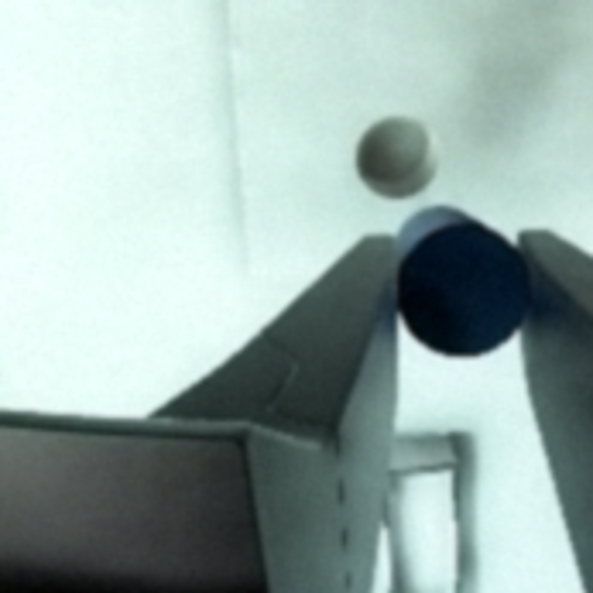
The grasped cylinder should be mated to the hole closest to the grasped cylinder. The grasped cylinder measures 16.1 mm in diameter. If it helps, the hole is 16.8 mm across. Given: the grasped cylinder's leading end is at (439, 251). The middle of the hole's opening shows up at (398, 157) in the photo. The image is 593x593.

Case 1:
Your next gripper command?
Tilt the grasped cylinder's tail end 7 deg to the right and 13 deg toward the bottom of the picture, pivoting on its leading end. Move the grasped cylinder 4 mm to the left and 12 mm toward the top of the picture. Then push it straight in.
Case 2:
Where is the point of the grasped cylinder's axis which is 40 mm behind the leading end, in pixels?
(457, 281)
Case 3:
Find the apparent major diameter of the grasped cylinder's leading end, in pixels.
92 px
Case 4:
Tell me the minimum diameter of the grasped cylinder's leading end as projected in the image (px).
91 px
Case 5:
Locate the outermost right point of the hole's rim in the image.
(440, 156)
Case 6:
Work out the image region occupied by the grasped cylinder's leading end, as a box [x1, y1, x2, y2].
[393, 205, 485, 297]
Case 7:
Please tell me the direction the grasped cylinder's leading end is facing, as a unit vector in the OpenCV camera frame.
[-0.01, 0.06, 1.00]
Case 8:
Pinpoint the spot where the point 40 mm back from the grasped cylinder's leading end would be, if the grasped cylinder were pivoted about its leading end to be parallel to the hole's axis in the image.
(496, 345)
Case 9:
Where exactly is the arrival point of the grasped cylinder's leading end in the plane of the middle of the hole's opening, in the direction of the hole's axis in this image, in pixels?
(416, 212)
